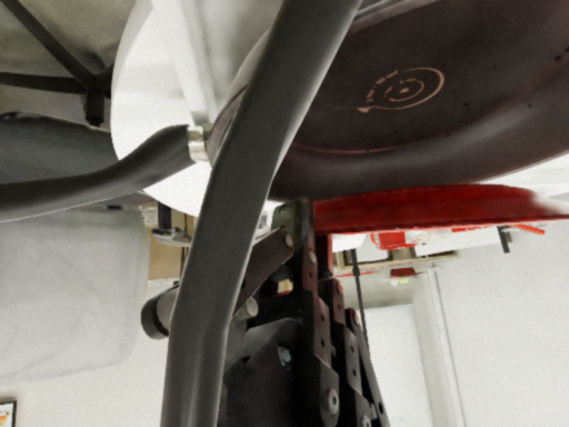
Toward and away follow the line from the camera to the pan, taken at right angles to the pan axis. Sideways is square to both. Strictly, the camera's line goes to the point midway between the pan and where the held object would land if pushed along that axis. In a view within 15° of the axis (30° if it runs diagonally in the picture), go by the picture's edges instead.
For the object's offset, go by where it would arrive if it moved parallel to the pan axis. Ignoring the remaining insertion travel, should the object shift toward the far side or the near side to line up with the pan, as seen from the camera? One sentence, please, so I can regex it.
It should shift toward the near side.
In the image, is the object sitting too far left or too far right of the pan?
Left
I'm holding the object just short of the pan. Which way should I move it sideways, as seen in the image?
Right.
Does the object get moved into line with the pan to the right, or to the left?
right
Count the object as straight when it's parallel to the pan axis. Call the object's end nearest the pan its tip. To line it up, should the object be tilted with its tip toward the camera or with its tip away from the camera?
Tilt it 7° with its tip away from the camera.
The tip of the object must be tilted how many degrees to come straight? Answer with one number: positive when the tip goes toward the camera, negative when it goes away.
-7°
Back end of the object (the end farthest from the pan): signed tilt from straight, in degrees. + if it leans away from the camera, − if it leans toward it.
7°
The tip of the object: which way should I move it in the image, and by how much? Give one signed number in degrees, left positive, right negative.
5°
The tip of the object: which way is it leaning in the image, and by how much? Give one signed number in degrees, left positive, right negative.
-5°
